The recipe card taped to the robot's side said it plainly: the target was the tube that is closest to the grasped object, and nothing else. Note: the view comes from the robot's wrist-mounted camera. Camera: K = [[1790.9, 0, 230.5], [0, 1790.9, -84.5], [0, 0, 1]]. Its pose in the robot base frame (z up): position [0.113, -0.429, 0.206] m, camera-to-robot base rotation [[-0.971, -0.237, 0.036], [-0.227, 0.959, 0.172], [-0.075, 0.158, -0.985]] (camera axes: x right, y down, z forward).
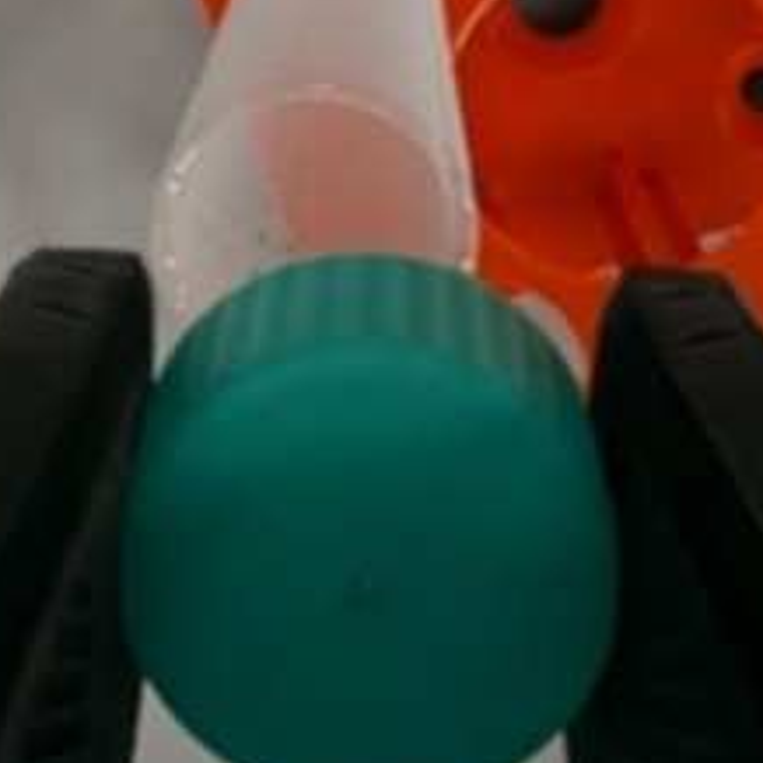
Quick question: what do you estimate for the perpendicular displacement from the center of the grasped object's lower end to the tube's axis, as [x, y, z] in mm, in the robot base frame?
[4.6, -7.4, 0.0]

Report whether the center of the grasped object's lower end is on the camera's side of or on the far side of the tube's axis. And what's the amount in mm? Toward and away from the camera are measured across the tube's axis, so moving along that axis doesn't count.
8 mm to the far side

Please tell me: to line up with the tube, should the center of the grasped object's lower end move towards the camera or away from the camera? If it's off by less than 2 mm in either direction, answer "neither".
Towards

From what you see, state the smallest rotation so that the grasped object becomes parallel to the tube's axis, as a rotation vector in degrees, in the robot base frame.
[0, 0, 0]

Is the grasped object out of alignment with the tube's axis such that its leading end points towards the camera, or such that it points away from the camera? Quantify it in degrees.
0 degrees

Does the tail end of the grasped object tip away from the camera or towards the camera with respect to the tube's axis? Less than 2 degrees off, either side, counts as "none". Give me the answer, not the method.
none

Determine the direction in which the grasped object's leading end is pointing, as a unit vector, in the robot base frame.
[0.00, 0.00, -1.00]

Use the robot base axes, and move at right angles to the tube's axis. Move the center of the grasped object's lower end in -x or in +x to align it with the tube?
+x

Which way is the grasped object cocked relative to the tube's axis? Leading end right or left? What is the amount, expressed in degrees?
0 degrees
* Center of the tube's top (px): (313, 237)
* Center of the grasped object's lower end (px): (366, 468)
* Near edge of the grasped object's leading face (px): (376, 248)
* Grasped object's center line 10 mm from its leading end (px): (365, 580)
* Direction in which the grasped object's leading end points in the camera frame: [0.08, -0.16, 0.98]
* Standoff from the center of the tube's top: 8 mm
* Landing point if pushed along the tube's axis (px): (366, 393)
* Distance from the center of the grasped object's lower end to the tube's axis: 9 mm
